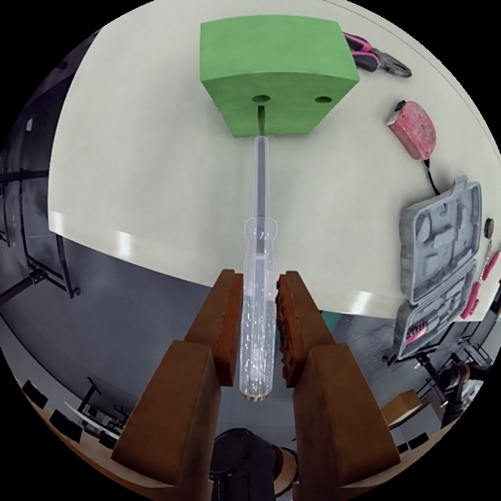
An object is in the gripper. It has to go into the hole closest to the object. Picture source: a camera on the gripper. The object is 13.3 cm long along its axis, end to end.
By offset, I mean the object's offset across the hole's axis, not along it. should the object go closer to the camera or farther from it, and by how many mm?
closer to the camera, 5.0 mm
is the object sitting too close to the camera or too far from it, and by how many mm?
too far from the camera, 5.0 mm
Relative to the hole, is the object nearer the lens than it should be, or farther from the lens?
Farther
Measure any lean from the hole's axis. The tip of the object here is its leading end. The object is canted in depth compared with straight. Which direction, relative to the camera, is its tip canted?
Away from the camera
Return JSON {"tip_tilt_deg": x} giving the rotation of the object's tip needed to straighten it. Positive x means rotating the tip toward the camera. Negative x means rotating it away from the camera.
{"tip_tilt_deg": 23}
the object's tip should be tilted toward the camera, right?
yes
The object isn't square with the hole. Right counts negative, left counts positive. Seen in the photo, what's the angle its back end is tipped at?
4°
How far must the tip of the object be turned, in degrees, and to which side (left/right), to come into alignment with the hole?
4 degrees, left
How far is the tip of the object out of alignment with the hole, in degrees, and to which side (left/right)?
4 degrees, right
